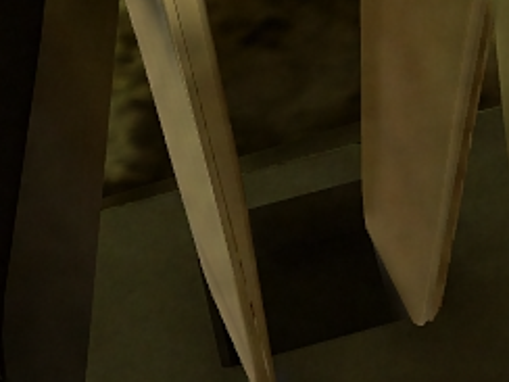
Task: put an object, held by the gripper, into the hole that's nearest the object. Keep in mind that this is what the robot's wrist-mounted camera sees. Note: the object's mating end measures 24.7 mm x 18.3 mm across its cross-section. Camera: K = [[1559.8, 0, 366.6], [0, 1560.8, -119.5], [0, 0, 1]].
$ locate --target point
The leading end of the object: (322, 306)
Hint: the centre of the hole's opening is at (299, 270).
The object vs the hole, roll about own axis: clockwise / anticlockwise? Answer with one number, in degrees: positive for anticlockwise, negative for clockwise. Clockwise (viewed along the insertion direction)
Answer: +11
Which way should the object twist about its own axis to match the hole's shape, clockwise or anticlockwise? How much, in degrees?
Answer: 11 deg clockwise
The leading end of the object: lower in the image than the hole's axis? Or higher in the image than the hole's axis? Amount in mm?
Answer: 6.7 mm lower
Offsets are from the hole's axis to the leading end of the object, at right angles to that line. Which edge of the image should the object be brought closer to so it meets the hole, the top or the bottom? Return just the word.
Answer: top
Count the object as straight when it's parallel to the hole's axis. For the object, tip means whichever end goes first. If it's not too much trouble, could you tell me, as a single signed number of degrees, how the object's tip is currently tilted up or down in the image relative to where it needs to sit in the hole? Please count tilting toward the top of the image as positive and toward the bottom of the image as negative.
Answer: -5°
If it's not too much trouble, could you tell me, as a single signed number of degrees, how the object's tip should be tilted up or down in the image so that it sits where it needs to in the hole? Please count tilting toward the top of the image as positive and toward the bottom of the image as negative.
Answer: +5°
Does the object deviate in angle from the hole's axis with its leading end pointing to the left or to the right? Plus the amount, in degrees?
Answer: 0 deg
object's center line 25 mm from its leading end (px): (318, 254)
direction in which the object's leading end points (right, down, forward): [-0.01, 0.48, 0.88]
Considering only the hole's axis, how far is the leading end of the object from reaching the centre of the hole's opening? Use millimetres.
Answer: Unclear from nearly end-on: about 5 to 29 mm. A look from the side would settle it.
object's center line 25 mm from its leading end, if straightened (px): (320, 273)
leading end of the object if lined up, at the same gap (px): (297, 254)
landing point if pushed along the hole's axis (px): (323, 320)
